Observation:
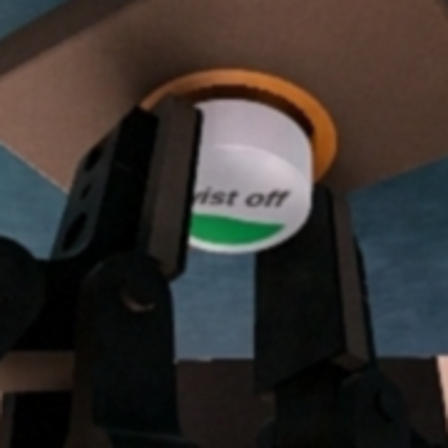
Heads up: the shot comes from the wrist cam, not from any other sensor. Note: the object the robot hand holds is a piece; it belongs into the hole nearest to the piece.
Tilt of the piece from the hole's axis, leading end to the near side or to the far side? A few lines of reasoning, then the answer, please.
If it were straight, the piece would be seen about 50° from end-on
It's seen about 47° from end-on
Its rear end leans 50 - 47 = 3° to the near side, so its leading end points to the far side
=> far side
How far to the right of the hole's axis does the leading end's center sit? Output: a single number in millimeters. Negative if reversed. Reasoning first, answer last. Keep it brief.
Leading end at (231, 157), hole at (233, 145)
Gap along the axis ≈ 3.5 mm
Pushed straight in, it lands at (232, 145)
Its miss has a component of 0.4 px left
Scale that way ≈ 4.75 px/mm
Offset = 0.4 / 4.75 = 0.1 mm
=> -0.1
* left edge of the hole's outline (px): (148, 140)
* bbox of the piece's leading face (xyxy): [152, 98, 311, 208]
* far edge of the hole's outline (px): (229, 196)
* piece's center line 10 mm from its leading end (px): (229, 195)
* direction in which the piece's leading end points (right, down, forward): [0.01, -0.64, 0.77]
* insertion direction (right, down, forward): [0.02, -0.68, 0.74]
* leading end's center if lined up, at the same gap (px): (232, 158)
